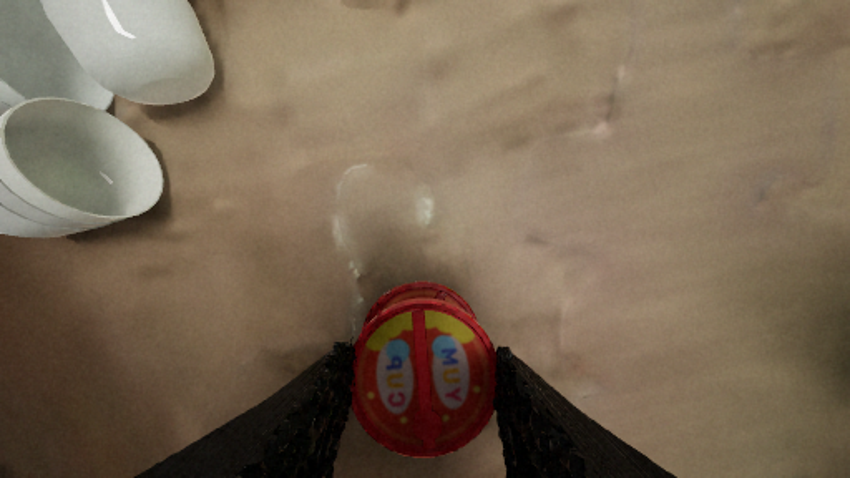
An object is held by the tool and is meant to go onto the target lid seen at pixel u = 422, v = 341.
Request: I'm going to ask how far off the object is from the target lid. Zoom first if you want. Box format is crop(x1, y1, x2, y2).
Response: crop(300, 198, 580, 478)
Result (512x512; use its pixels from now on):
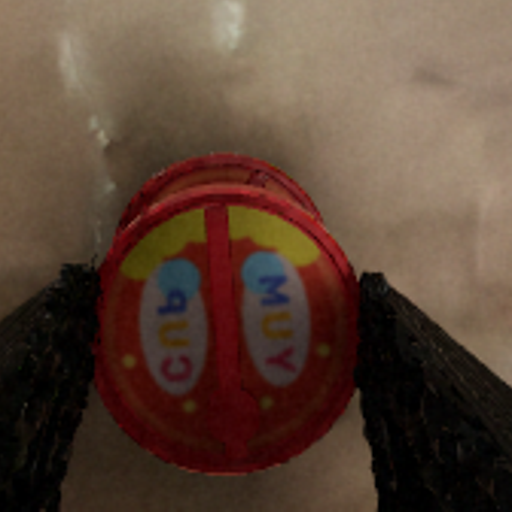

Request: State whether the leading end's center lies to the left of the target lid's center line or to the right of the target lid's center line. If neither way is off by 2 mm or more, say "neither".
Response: neither

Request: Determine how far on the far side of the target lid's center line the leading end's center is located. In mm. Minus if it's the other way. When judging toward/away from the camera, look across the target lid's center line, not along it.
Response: +2.5

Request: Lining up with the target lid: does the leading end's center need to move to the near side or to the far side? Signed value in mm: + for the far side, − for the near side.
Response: -2.5

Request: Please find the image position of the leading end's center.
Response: [226, 317]

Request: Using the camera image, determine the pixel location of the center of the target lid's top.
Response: [223, 263]

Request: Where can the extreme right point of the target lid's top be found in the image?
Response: [333, 264]

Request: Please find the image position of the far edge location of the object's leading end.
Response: [224, 453]

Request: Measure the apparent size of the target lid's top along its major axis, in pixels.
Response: 219

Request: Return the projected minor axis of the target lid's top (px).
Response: 214

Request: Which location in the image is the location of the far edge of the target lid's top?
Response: [222, 373]

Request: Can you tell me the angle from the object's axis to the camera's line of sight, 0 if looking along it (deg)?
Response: 22

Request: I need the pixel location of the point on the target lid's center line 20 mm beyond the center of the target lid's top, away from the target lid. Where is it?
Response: [222, 297]

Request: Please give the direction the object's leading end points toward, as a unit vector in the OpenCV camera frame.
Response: [0.00, 0.04, 1.00]

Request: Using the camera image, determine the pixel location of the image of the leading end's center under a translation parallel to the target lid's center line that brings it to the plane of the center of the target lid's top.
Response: [226, 274]

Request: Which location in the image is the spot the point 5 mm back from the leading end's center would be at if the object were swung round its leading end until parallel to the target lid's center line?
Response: [226, 329]
